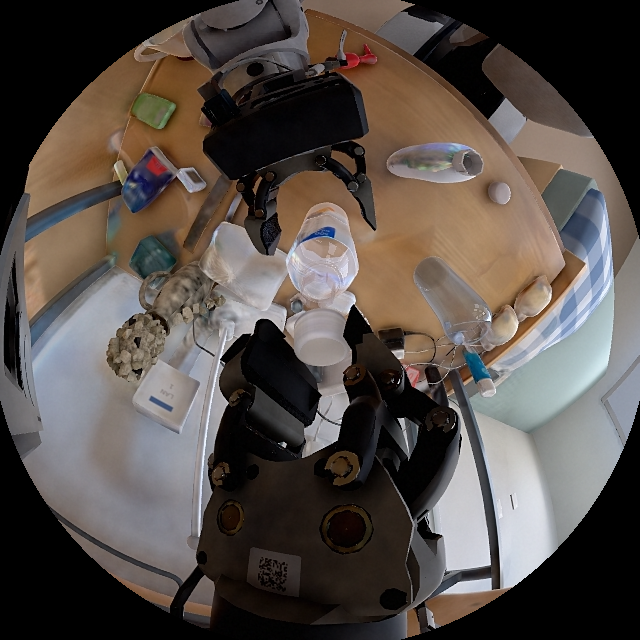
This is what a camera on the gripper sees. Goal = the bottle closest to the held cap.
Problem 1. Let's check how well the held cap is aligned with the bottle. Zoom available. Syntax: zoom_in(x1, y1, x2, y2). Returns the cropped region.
zoom_in(260, 260, 380, 380)
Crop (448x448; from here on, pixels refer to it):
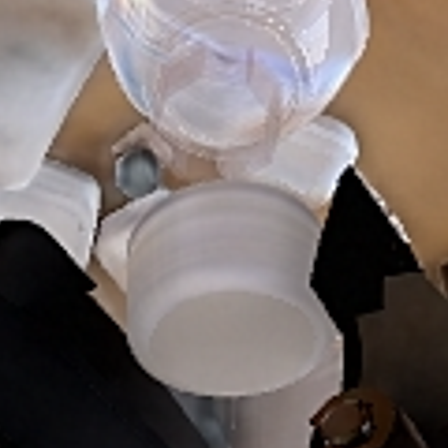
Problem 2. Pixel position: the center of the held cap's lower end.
(226, 251)
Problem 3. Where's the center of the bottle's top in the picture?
(213, 131)
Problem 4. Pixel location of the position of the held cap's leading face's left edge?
(126, 249)
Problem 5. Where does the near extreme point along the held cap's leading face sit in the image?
(236, 177)
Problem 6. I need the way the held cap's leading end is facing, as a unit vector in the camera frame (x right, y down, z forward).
[-0.05, -0.71, 0.70]
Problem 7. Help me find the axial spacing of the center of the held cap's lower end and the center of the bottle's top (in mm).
30.5 mm
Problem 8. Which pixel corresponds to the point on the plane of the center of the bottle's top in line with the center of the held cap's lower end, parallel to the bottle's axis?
(234, 143)
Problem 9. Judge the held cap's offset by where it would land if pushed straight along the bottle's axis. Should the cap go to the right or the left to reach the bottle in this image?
The left
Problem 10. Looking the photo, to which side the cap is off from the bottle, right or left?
Right
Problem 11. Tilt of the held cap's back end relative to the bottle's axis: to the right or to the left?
right
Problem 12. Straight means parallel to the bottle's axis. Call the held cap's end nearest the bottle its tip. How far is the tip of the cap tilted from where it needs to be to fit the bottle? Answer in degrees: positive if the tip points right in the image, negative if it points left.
-6°
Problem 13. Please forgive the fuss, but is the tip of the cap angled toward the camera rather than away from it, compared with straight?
Yes
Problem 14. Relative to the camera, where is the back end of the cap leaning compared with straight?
Away from the camera
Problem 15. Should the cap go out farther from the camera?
No
